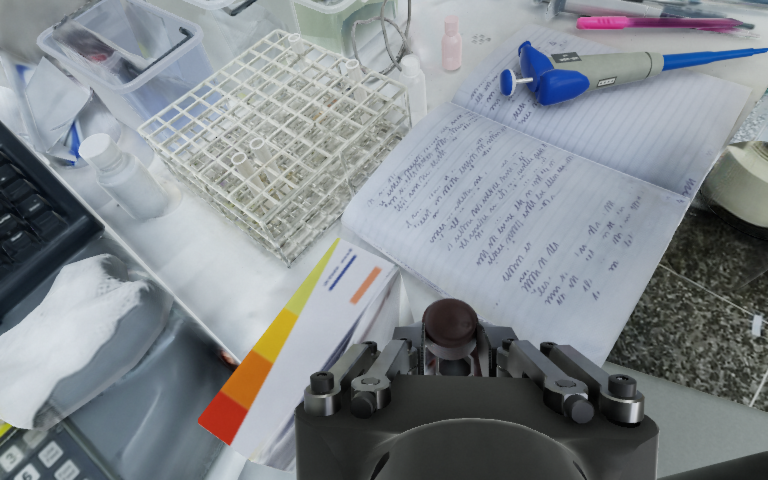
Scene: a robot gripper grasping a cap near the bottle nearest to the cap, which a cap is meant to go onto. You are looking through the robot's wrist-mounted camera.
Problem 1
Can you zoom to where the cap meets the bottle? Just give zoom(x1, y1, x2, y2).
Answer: zoom(380, 280, 520, 420)
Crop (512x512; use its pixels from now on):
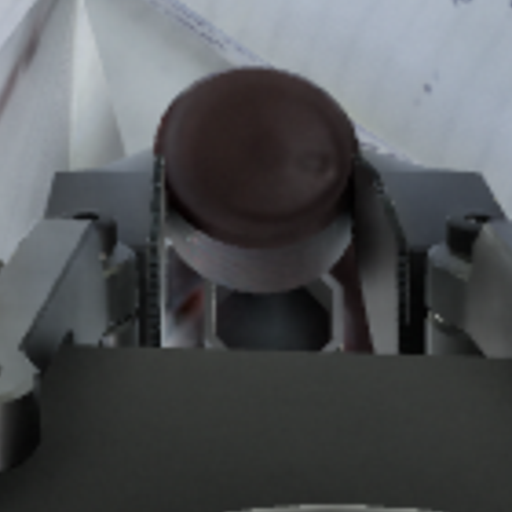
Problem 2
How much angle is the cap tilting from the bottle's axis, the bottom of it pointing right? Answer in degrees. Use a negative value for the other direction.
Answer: -0.7
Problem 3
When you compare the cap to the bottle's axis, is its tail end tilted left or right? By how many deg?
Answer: Right, 0.7°
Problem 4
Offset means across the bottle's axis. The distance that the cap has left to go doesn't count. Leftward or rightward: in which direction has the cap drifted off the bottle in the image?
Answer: Leftward
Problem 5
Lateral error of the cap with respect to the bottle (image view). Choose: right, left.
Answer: Left
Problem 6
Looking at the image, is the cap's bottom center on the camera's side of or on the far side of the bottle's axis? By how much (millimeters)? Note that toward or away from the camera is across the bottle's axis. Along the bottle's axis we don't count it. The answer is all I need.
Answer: Far side, 5.0 mm
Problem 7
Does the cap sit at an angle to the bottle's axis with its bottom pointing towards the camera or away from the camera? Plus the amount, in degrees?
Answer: Towards, 6.9°
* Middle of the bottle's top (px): (273, 311)
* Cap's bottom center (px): (257, 202)
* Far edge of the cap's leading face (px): (257, 116)
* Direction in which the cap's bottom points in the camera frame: [0.10, 0.63, 0.77]
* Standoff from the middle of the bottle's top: 32.9 mm
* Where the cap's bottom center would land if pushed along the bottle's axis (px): (258, 278)
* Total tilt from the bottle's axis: 7.0°
